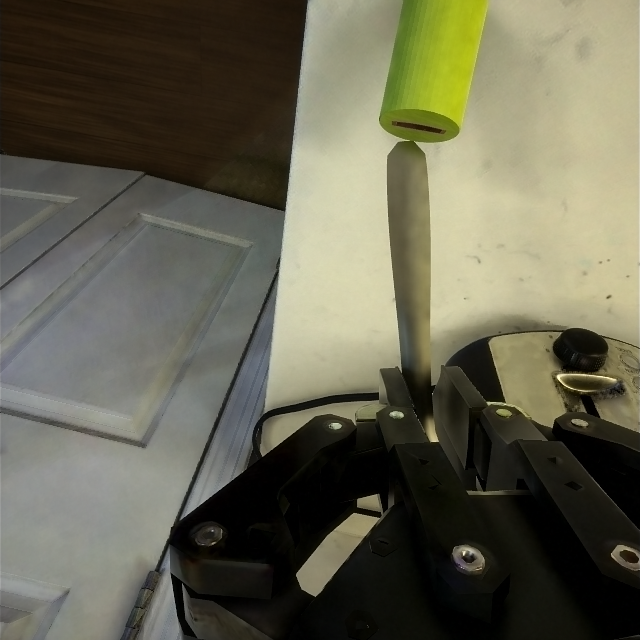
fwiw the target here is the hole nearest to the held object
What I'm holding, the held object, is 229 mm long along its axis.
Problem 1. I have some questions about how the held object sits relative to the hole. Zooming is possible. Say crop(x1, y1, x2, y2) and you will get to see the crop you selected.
crop(260, 70, 490, 300)
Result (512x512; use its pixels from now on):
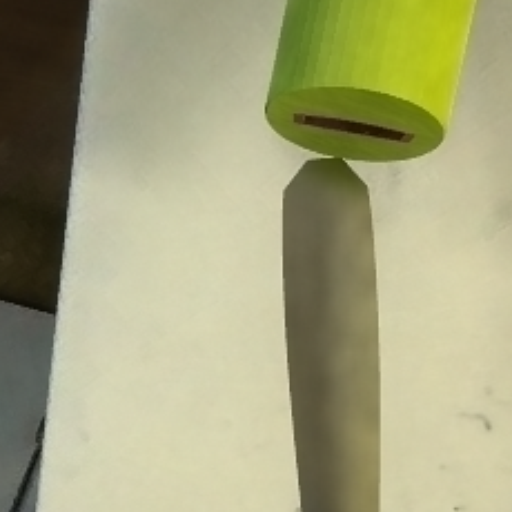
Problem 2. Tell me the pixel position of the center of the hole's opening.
[353, 127]
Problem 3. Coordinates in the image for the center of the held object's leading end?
[324, 160]
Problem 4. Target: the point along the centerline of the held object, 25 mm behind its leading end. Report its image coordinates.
[330, 287]
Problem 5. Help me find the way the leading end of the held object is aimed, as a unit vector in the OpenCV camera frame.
[-0.03, -1.00, 0.10]
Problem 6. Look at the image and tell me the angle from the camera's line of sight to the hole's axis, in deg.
69
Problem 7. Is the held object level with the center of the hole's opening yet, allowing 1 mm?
No
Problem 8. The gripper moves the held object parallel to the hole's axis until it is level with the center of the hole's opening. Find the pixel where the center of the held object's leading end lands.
[331, 124]
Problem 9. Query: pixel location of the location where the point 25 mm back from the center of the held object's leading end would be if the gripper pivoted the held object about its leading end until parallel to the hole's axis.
[296, 291]
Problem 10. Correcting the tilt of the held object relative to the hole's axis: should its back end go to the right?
No
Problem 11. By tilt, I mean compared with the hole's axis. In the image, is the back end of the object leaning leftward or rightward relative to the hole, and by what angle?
Rightward, 14°
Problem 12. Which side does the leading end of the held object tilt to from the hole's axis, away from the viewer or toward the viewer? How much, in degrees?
8° away
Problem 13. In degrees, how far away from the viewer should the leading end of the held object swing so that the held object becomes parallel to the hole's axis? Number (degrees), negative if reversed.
-8
